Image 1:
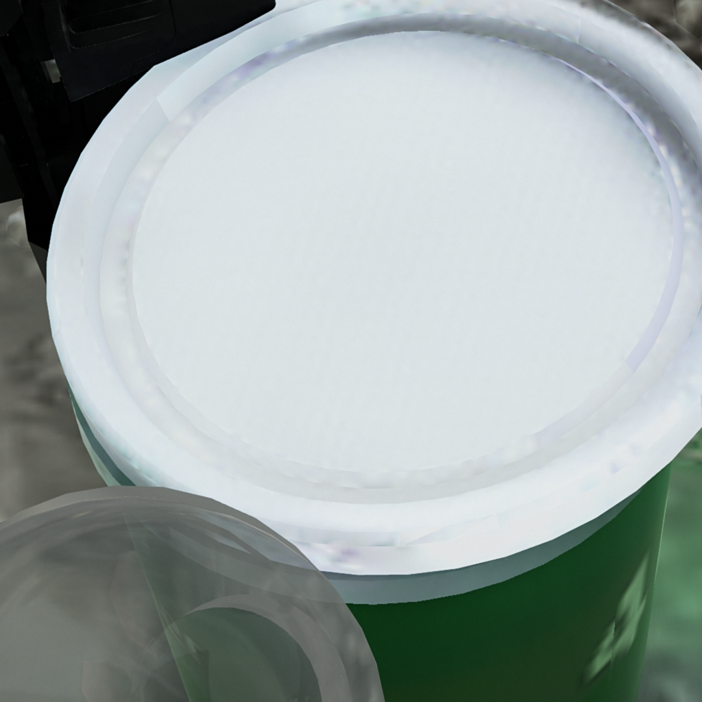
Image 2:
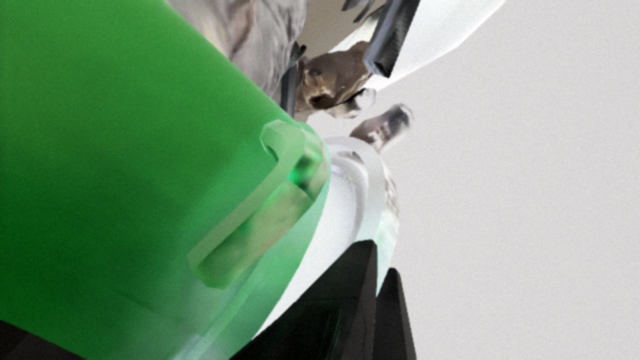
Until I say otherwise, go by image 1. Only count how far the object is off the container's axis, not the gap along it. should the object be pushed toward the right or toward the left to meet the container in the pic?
toward the left

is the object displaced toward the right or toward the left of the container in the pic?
toward the right

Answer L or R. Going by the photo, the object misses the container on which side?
R

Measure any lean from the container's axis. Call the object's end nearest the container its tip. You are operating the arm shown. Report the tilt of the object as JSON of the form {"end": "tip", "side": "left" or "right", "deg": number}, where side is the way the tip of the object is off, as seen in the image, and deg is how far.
{"end": "tip", "side": "right", "deg": 4.2}

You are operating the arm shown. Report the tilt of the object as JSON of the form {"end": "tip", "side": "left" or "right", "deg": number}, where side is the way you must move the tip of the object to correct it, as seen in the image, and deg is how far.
{"end": "tip", "side": "left", "deg": 4.2}

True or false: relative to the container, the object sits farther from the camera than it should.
True

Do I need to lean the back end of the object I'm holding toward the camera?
No.

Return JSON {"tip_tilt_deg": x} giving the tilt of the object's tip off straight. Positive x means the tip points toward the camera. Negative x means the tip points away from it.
{"tip_tilt_deg": -4.4}
